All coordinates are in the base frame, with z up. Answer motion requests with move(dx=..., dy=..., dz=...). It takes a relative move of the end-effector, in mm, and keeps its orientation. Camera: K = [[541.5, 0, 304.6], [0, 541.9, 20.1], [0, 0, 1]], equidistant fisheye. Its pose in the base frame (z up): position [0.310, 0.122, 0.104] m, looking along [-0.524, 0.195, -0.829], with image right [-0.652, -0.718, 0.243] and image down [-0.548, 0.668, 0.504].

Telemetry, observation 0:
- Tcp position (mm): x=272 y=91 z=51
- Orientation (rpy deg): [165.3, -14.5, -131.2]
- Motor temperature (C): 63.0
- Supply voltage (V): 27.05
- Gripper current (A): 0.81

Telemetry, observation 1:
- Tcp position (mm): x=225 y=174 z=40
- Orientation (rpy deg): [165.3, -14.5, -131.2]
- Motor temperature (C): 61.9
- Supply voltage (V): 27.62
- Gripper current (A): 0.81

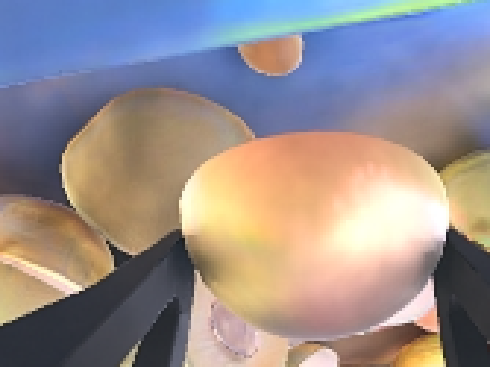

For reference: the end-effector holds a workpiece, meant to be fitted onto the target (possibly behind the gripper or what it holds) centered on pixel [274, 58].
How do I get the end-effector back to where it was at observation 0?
move(dx=47, dy=-83, dz=11)
